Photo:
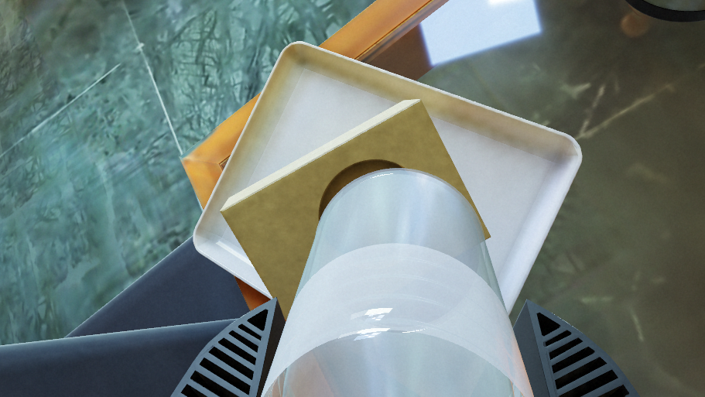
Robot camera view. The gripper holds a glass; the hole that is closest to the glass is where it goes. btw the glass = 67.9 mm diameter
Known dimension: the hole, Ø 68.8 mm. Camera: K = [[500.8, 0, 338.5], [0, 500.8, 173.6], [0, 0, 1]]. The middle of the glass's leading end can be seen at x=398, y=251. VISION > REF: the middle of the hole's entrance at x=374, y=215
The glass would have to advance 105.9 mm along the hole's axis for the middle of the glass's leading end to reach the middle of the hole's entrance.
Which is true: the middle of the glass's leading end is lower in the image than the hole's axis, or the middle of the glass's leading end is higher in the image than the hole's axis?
higher
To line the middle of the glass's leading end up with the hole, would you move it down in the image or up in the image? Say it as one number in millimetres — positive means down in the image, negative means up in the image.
8
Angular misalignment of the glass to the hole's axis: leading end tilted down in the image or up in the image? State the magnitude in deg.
up, 1 deg
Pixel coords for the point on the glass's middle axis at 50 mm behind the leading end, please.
x=397, y=300
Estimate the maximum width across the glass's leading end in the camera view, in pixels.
171 px
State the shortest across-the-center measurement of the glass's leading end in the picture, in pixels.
163 px
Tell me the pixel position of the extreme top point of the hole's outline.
x=375, y=159
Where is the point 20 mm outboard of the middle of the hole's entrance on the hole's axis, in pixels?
x=380, y=222
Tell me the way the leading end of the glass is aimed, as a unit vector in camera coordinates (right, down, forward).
[0.12, -0.14, 0.98]
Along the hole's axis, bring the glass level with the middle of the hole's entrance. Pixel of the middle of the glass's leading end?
x=360, y=203
